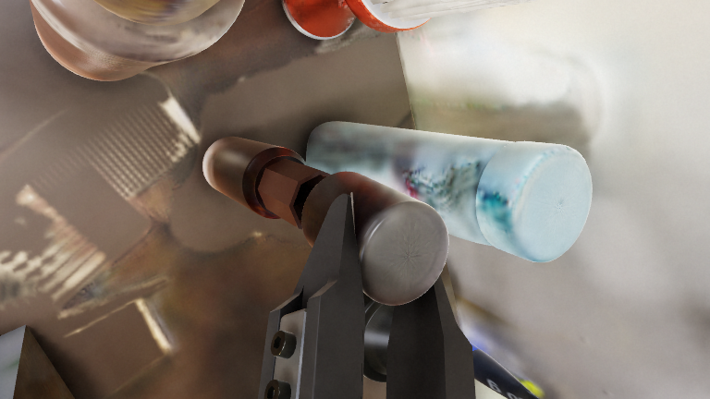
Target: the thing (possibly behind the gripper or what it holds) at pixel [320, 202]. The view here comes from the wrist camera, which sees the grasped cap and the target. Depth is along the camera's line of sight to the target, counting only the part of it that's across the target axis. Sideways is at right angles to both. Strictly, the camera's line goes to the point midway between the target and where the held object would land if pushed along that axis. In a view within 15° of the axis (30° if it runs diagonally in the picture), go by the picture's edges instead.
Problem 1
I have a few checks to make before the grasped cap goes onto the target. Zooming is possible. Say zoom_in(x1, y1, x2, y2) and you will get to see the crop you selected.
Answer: zoom_in(220, 100, 430, 310)
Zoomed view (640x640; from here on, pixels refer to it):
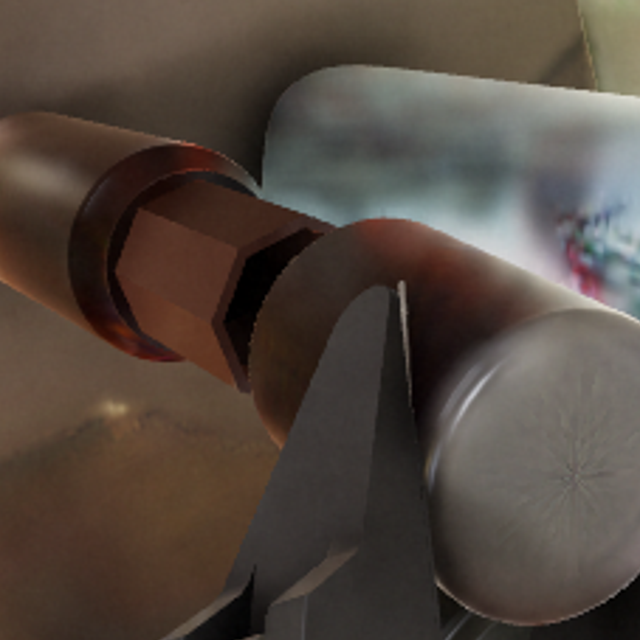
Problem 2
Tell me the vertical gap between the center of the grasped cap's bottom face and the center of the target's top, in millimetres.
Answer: 21.2
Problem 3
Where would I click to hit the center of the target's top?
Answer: (305, 313)
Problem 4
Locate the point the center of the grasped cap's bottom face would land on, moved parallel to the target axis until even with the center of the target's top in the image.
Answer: (287, 308)
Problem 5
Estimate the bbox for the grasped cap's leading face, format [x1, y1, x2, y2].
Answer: [248, 216, 489, 476]
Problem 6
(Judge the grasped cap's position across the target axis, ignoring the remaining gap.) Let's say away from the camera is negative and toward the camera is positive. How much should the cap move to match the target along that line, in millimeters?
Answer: -2.5 mm
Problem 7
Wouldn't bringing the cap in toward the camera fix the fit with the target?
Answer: No
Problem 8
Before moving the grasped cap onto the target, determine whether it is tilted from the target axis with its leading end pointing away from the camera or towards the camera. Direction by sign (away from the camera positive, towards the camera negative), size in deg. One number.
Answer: 0
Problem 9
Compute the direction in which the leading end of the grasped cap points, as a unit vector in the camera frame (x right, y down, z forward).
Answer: [-0.47, -0.26, 0.84]
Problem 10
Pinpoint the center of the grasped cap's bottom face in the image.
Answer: (373, 349)
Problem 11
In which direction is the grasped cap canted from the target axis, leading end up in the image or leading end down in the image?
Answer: Up
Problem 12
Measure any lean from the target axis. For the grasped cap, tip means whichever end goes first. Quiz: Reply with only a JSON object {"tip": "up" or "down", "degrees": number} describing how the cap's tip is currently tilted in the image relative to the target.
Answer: {"tip": "up", "degrees": 4}
